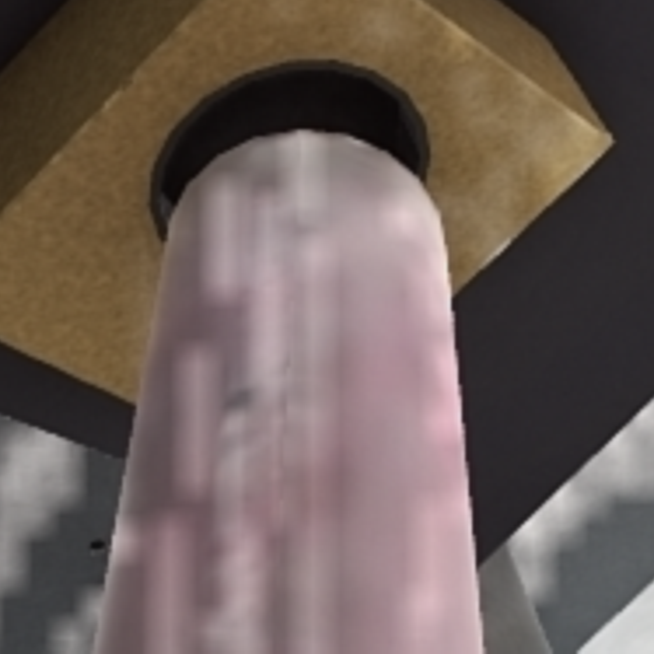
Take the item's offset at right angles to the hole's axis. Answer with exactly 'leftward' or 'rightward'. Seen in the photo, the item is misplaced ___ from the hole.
leftward
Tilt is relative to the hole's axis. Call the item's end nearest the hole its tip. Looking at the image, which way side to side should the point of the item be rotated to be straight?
Left
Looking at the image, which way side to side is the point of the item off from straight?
Right
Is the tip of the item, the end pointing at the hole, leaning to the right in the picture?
Yes
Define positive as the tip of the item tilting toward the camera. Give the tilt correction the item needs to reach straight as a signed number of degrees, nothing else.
12.3
